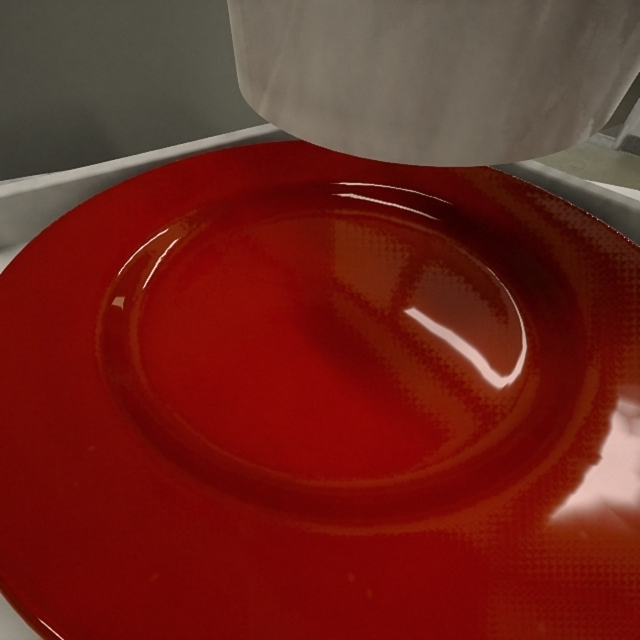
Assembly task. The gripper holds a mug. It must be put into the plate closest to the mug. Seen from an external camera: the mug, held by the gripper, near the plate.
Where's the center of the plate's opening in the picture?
(324, 254)
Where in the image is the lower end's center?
(418, 68)
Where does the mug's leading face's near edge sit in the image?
(427, 166)
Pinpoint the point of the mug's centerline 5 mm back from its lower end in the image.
(423, 42)
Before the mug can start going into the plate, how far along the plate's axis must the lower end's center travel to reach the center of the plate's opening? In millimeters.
70 mm
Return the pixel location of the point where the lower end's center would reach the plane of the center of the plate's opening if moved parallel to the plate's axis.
(374, 296)
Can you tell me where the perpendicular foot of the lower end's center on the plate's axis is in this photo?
(335, 43)
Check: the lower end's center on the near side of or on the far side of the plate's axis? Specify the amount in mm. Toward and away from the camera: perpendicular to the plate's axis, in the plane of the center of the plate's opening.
23 mm to the near side
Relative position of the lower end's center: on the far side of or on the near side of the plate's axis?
near side
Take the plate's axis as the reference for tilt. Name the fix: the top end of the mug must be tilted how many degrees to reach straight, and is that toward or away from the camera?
7 degrees away from the camera
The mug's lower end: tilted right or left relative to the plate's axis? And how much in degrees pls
1 degree right
